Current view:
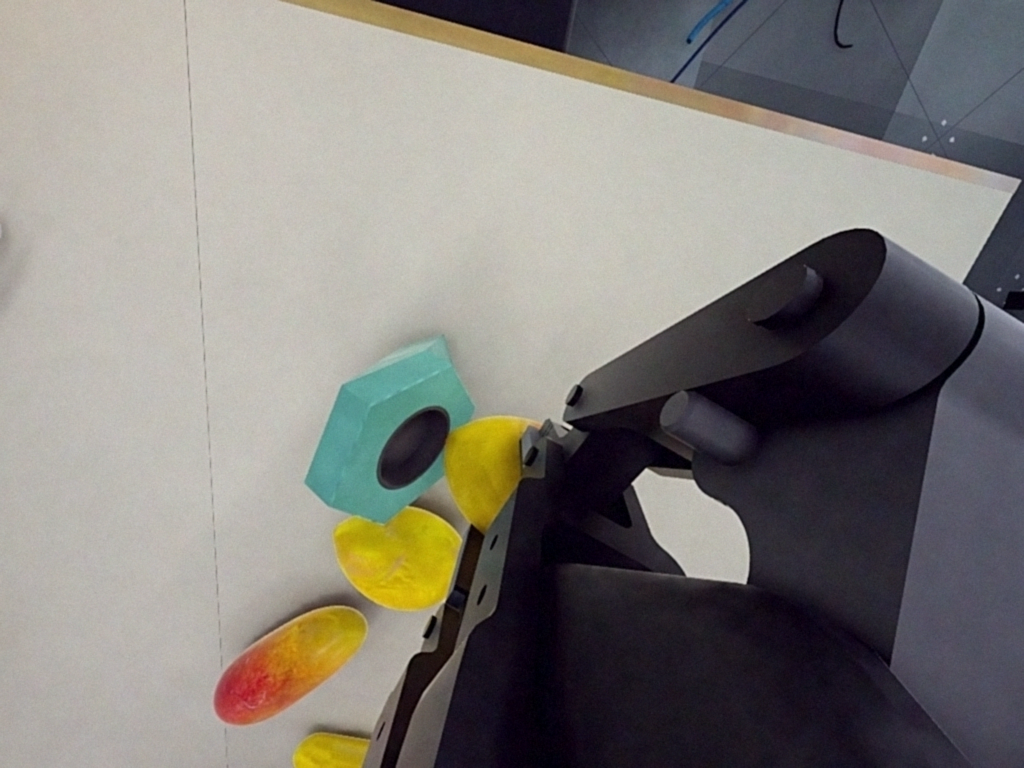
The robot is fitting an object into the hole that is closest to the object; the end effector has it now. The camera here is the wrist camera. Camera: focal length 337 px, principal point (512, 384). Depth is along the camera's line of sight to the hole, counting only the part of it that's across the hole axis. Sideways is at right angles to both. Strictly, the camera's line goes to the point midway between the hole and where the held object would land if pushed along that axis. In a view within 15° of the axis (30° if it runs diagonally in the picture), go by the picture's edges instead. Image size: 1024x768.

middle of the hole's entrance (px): (417, 447)
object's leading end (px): (449, 434)
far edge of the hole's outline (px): (435, 458)
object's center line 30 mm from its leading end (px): (504, 472)
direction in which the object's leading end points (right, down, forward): [-0.82, -0.46, 0.33]
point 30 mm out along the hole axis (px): (471, 486)
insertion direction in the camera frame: [-0.81, -0.42, 0.41]
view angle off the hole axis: 58°
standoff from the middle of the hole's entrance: 4.9 mm
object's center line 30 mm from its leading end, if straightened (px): (503, 470)
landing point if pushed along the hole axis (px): (441, 429)
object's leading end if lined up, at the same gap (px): (425, 453)
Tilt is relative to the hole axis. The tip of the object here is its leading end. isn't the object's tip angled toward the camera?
yes
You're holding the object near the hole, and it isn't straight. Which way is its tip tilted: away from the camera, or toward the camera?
toward
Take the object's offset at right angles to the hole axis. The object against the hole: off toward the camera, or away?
away
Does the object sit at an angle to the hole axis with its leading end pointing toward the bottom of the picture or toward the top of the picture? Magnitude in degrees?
0°
